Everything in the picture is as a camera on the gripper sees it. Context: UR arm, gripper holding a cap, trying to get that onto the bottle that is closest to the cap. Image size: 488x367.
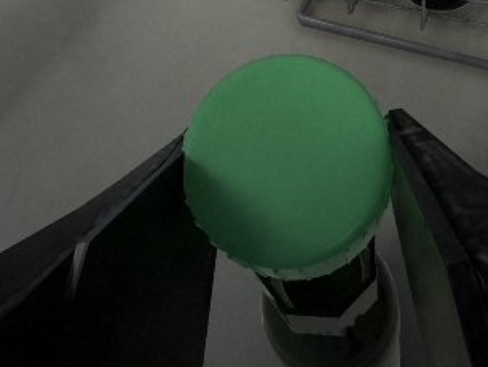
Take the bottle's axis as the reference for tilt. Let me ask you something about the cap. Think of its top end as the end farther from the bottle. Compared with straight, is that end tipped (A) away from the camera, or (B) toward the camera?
B

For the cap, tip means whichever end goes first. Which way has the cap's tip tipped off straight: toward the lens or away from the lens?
Away from the lens, by 13°.

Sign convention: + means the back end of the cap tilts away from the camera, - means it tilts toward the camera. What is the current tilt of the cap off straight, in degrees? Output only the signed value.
-13
